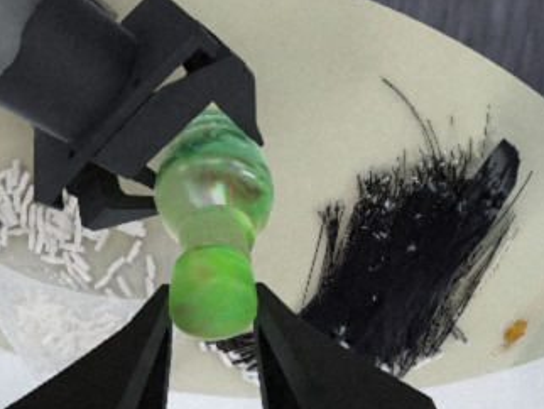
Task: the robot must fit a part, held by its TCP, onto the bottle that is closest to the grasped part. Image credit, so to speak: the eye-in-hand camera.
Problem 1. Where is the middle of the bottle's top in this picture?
[218, 265]
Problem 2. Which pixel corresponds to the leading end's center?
[211, 276]
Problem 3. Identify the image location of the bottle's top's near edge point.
[218, 236]
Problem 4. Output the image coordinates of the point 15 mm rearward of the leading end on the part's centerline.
[212, 304]
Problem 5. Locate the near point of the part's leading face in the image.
[210, 242]
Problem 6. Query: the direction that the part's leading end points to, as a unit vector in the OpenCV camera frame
[0.00, -0.40, 0.92]
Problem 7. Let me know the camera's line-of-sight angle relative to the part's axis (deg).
40°
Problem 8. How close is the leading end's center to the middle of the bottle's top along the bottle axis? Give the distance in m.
0.0019 m
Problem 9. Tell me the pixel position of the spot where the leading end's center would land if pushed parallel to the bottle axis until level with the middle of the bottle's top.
[211, 273]
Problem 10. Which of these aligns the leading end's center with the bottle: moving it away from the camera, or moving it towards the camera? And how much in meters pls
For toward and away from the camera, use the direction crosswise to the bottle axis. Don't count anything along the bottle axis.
Towards, 0.0037 m
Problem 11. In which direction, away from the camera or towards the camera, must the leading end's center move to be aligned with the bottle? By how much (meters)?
Towards, 0.0037 m
